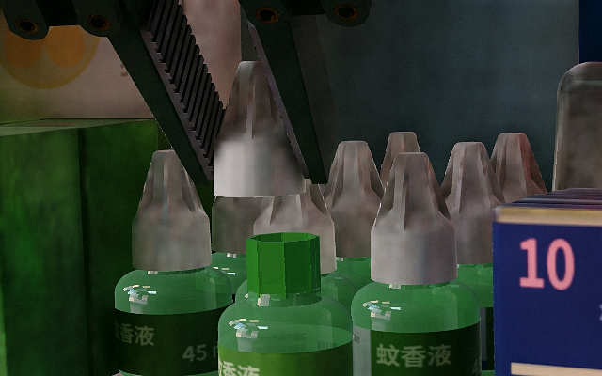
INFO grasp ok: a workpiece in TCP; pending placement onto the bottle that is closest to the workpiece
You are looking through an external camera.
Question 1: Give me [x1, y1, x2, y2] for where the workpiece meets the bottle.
[130, 40, 380, 290]
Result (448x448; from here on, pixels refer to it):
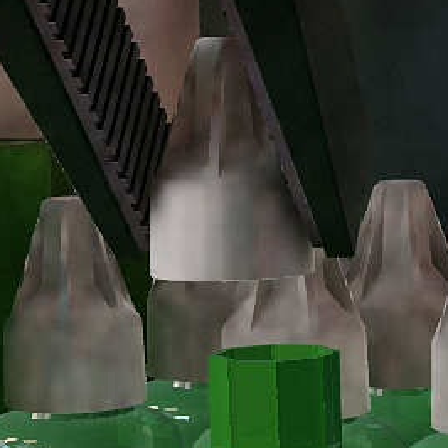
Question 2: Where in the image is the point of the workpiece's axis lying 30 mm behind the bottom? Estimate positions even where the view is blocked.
(227, 93)
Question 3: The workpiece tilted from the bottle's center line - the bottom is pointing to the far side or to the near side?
near side
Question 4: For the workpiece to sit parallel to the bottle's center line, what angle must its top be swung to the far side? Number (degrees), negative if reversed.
-2
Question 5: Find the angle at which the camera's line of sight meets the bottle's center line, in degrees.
82°
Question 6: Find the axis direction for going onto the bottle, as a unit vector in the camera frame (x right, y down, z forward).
[0.03, 0.99, 0.10]
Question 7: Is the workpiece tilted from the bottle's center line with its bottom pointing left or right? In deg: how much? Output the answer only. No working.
0°
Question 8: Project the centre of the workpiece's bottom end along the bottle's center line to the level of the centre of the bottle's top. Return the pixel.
(235, 352)
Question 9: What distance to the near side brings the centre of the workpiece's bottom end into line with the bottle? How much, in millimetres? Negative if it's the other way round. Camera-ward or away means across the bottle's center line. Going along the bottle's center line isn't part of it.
2.1
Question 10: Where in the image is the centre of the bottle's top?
(273, 352)
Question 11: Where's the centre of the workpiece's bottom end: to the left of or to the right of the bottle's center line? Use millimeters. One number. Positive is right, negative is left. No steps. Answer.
-6.3
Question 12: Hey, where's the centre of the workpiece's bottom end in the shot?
(232, 275)
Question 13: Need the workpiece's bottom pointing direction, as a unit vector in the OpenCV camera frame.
[0.03, 1.00, 0.08]
